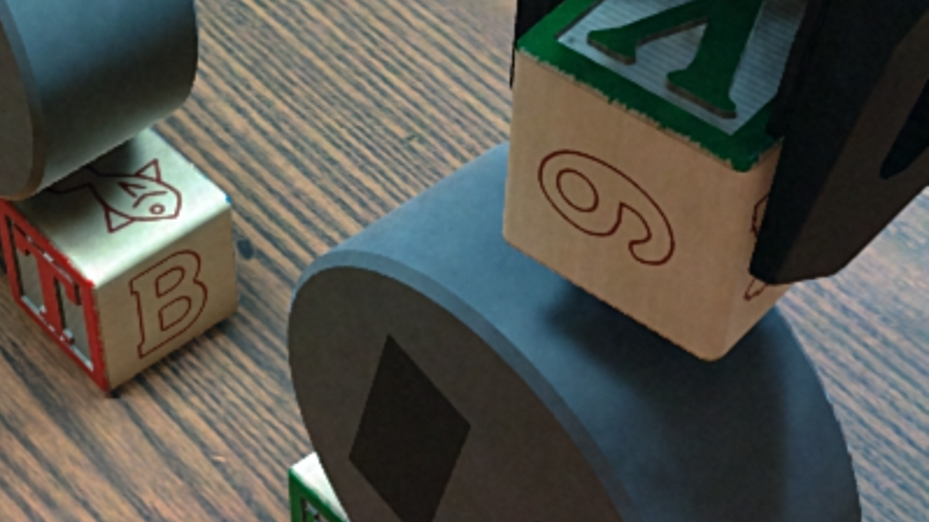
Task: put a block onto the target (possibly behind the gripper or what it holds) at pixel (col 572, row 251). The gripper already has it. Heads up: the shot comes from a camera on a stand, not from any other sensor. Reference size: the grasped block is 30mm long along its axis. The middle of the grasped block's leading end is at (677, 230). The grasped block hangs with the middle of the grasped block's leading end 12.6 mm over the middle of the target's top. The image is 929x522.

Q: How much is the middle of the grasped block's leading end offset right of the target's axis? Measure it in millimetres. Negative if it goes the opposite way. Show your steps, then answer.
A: Leading end at (677, 230), target at (572, 251)
Gap along the axis ≈ 12.6 mm
Pushed straight on, it lands at (668, 303)
Its miss has a component of 100.6 px right
Scale that way ≈ 8.55 px/mm
Offset = 100.6 / 8.55 = 11.8 mm
Answer: 11.8
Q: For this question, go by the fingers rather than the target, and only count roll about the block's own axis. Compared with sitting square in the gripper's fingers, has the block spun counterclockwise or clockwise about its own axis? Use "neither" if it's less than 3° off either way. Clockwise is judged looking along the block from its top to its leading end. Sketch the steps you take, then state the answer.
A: Across its leading end, its midline runs from (572, 171) to (789, 293)
Square in the fingers, that would run from (584, 162) to (777, 303)
So it's rolled about 8° counterclockwise
Answer: Counterclockwise
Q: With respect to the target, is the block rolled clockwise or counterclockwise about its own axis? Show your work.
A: Across its leading end, its midline runs from (572, 171) to (789, 293)
Matched to the target, that would run from (585, 161) to (775, 304)
So it's rolled about 9° counterclockwise
Answer: Counterclockwise
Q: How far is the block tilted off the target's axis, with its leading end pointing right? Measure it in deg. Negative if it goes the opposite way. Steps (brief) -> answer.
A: Leading end at (677, 230)
30 mm back along its center line: (707, 31)
If it were straight, that would be at (701, 34)
The difference has a component of 5.8 px right
At about 9.81 px/mm, that's 5.8 / 9.81 = 0.6 mm
Its top leans asin(0.6 / 30) = 1° that way, so its leading end points left
Answer: -1
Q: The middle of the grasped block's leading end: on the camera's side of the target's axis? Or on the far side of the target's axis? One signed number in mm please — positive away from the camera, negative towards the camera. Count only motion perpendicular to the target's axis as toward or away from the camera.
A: -6.7
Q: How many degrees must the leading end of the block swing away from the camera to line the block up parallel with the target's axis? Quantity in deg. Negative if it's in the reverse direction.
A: 1
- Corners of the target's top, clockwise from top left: (424, 277), (616, 151), (719, 226), (525, 361)
